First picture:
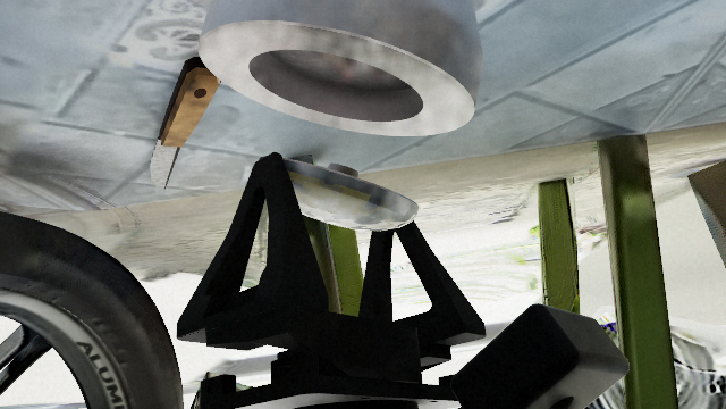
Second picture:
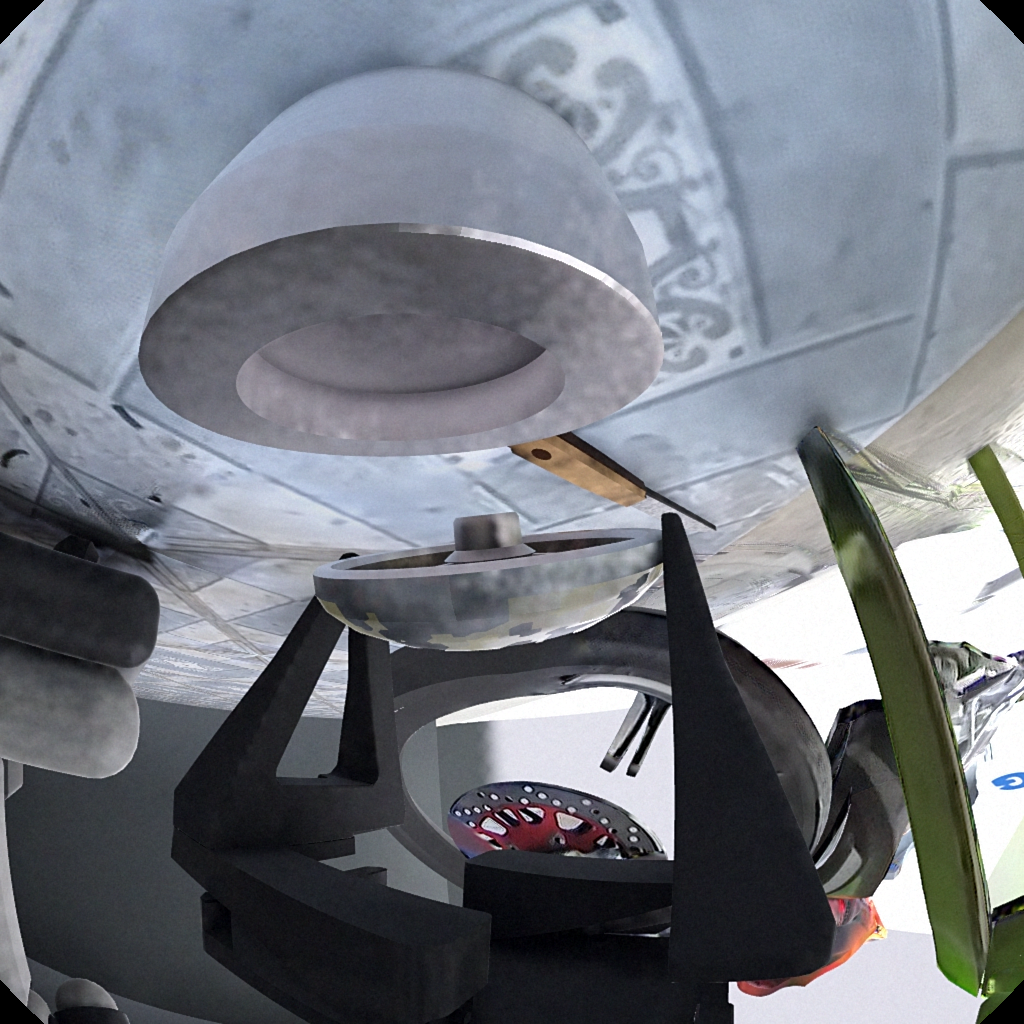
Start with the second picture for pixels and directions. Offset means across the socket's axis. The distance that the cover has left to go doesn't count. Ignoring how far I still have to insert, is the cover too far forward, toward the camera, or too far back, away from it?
It's too far forward.
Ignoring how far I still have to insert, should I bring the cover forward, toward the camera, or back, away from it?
I should bring it back.
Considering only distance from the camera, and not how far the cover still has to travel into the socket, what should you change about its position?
Move it farther from the camera
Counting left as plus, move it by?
18.6 mm
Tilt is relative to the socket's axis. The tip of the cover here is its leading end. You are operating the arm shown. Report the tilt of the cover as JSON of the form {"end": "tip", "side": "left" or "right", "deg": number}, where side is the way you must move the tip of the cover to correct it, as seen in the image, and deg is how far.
{"end": "tip", "side": "right", "deg": 4}
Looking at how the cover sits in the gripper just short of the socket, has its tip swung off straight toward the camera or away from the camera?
Its tip has swung 6° toward the camera.
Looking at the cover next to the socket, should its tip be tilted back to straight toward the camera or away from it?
Its tip should be tilted back away from the camera.
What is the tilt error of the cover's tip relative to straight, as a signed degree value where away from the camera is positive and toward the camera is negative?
-6°
